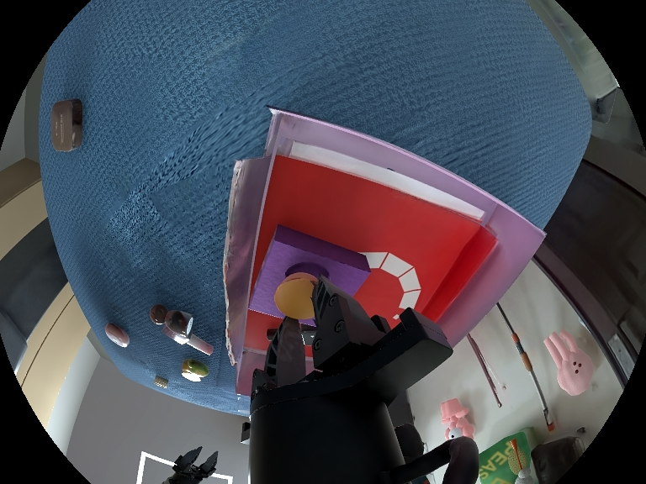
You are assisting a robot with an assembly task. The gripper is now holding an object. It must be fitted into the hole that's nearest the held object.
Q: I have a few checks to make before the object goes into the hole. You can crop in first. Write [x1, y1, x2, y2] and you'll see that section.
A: [260, 230, 360, 330]
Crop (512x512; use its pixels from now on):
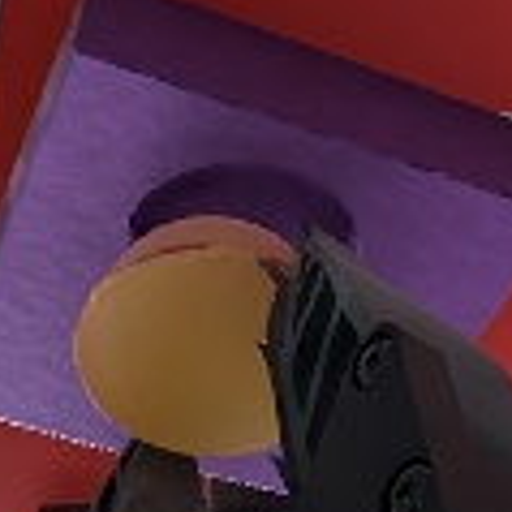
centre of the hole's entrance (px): (241, 255)
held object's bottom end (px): (213, 295)
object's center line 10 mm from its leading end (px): (211, 333)
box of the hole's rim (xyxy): [122, 162, 359, 335]
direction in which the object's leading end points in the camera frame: [-0.04, -0.41, 0.91]
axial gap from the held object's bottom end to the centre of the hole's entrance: 9.3 mm
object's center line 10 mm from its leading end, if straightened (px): (212, 341)
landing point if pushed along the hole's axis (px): (214, 255)

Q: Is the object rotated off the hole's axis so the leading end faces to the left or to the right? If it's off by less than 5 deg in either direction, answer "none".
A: none

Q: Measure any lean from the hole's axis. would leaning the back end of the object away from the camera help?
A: yes
